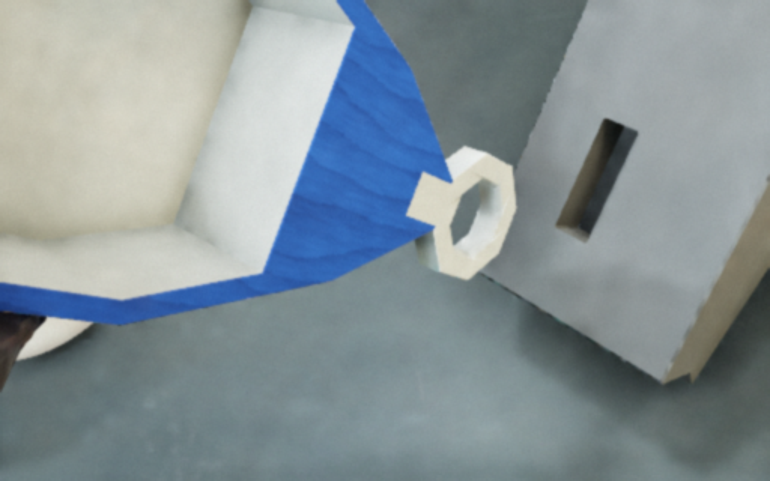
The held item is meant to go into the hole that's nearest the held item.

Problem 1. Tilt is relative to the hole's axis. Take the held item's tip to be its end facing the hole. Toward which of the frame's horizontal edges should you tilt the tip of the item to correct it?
Toward the top edge
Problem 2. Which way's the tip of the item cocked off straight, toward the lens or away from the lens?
Toward
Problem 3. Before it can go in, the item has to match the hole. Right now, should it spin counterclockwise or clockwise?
clockwise
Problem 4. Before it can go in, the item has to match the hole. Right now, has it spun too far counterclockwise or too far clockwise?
counterclockwise
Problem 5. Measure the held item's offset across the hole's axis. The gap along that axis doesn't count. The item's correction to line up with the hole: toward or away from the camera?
Toward
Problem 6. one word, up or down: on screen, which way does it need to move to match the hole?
up
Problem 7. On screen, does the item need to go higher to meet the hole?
Yes
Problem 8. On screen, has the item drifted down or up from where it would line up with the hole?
Down
